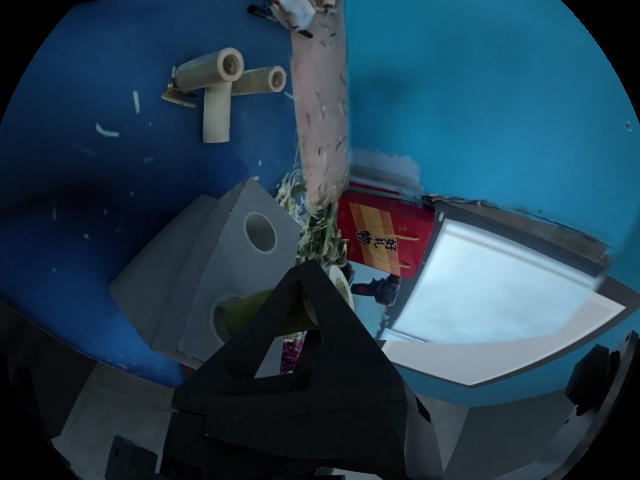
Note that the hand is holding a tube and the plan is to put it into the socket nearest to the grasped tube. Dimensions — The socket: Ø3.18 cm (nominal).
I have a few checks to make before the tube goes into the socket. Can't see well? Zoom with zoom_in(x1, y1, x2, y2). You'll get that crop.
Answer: zoom_in(190, 190, 420, 420)
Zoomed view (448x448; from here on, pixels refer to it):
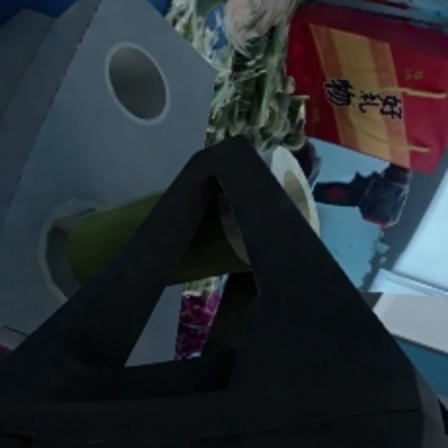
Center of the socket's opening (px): (89, 256)
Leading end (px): (98, 255)
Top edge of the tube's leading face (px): (88, 213)
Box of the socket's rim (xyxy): [45, 206, 127, 307]
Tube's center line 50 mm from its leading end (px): (244, 216)
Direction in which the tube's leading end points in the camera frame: [-0.87, 0.36, 0.32]
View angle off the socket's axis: 36.7 degrees
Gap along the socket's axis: 4.9 mm
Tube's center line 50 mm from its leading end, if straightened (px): (231, 224)
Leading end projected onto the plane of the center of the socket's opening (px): (89, 257)
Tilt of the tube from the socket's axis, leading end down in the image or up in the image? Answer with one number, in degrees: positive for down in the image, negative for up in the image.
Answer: 1.3
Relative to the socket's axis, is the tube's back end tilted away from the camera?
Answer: Yes
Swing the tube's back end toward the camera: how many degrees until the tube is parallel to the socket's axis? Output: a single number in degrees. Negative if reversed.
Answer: 8.3
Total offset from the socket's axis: 0.3 mm
